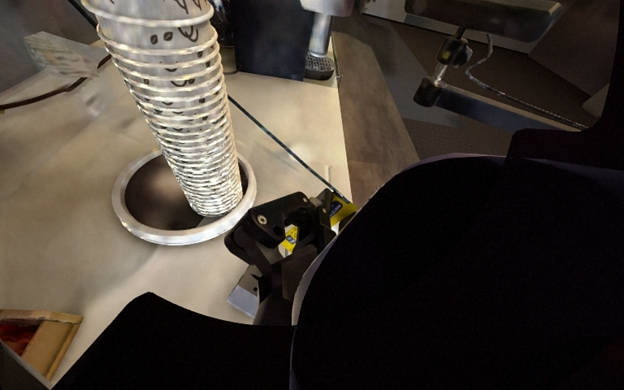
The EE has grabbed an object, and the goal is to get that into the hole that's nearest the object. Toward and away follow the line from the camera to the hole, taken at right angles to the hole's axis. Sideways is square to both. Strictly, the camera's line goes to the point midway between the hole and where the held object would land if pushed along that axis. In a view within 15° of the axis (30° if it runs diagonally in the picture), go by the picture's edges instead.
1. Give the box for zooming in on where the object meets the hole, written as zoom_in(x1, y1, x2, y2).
zoom_in(200, 140, 370, 310)
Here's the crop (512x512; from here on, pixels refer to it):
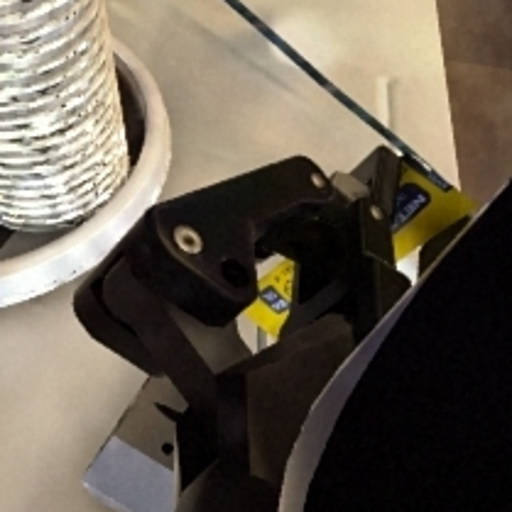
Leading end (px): (259, 325)
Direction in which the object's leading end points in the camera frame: [-0.65, 0.59, 0.48]
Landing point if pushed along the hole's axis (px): (184, 417)
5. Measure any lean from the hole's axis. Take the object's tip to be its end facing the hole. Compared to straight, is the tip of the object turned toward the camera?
No
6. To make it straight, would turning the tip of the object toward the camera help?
Yes
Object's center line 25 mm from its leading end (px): (298, 294)
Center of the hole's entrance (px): (182, 420)
